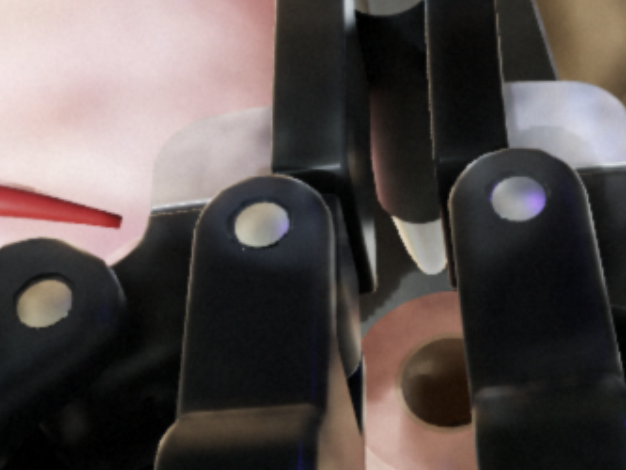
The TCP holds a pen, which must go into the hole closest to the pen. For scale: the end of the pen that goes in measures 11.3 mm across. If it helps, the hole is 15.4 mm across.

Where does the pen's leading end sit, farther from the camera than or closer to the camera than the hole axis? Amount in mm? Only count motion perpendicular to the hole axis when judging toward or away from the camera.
Farther, 1.5 mm

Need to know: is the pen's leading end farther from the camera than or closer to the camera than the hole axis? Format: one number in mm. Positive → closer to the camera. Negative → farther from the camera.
-1.5

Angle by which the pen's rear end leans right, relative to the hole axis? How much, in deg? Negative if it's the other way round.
1

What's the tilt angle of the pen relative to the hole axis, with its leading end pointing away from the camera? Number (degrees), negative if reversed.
0

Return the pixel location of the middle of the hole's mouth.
x=450, y=381

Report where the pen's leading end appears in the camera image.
x=432, y=263

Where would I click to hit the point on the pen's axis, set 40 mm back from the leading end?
x=404, y=74

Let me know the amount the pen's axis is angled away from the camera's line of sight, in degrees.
34 degrees

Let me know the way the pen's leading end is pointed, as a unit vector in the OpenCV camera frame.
[0.08, 0.63, 0.77]

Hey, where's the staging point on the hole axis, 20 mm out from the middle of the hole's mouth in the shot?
x=437, y=314

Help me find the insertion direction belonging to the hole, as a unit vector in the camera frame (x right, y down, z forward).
[0.10, 0.63, 0.77]

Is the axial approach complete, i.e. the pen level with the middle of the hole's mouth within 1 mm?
No

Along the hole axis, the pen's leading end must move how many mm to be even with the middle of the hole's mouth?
30.8 mm

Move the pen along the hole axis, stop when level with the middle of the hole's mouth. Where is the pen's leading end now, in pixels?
x=453, y=372

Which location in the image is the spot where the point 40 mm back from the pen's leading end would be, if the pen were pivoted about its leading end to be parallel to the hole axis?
x=396, y=76
